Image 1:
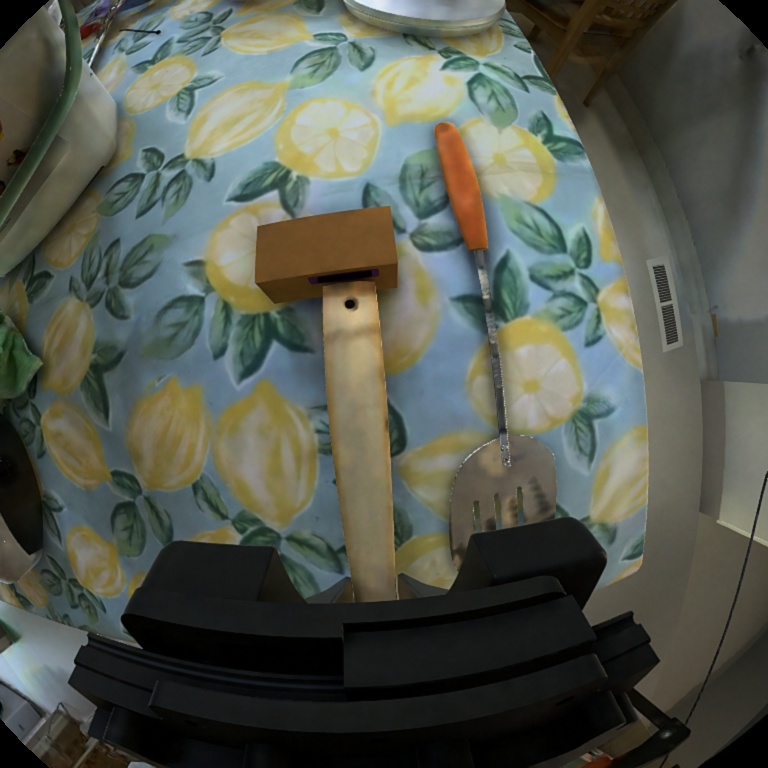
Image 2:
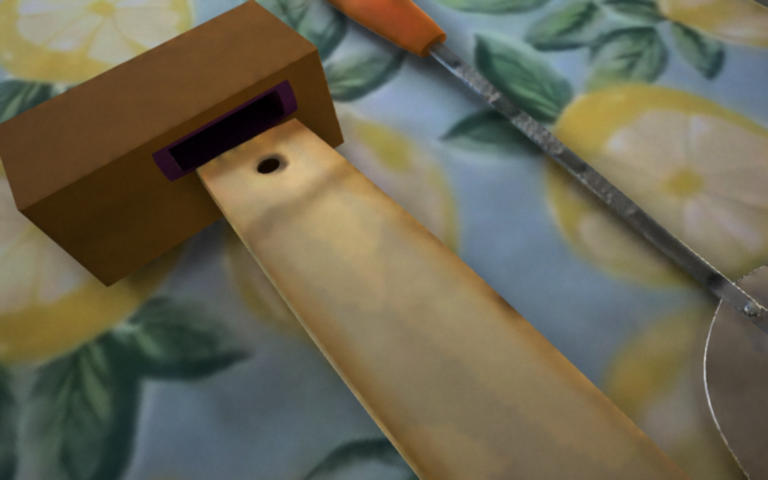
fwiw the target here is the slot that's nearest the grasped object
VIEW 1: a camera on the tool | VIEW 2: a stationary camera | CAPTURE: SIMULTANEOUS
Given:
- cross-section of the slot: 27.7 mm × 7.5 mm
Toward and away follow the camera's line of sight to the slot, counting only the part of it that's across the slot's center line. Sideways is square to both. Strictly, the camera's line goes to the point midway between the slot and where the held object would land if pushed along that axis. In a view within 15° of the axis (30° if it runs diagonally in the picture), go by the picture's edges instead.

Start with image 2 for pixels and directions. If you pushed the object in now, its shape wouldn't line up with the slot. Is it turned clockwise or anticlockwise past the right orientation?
It's turned clockwise past it.
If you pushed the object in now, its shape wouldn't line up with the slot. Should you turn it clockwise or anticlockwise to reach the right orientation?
Turn it anticlockwise.
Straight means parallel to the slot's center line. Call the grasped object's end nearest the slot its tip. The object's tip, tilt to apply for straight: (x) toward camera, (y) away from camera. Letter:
x
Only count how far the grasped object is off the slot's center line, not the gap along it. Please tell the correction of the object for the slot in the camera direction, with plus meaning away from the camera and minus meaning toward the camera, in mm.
-6.2 mm
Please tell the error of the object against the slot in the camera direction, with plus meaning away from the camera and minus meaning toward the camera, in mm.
+6.2 mm
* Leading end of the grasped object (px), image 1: [347, 284]
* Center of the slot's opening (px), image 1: [343, 276]
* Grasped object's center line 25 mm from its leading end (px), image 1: [351, 329]
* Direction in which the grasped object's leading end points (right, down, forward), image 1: [-0.10, -0.97, 0.22]
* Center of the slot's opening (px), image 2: [230, 131]
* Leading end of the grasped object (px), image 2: [246, 151]
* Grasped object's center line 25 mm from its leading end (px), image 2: [297, 204]
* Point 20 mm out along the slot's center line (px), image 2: [271, 177]
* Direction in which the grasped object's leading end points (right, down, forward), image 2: [-0.58, -0.54, 0.61]
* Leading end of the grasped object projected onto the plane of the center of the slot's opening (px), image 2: [244, 148]
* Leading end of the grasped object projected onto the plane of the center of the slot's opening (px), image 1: [347, 281]
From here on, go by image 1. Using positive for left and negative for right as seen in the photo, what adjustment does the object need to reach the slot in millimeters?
+1.7 mm
